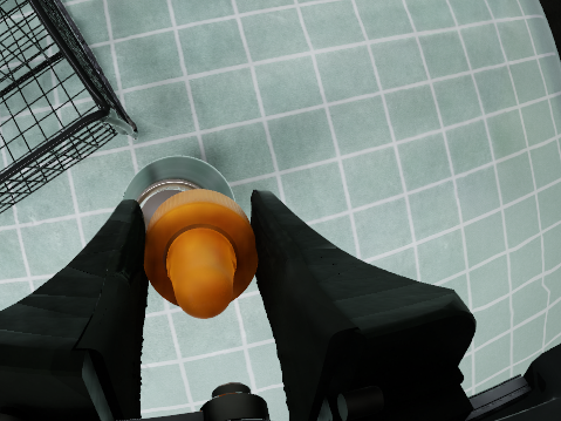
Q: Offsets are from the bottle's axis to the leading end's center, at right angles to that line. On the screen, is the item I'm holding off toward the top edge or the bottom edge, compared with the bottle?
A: bottom

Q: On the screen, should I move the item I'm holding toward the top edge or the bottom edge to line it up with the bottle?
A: top

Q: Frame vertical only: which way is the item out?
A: Toward the bottom

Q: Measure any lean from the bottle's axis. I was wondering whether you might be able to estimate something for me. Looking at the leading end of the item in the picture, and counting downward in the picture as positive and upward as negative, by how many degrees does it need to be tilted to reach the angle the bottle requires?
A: +8°

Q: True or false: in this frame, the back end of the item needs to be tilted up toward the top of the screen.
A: True

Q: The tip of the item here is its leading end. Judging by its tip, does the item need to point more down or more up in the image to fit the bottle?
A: down

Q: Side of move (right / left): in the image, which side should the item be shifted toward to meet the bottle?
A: Left
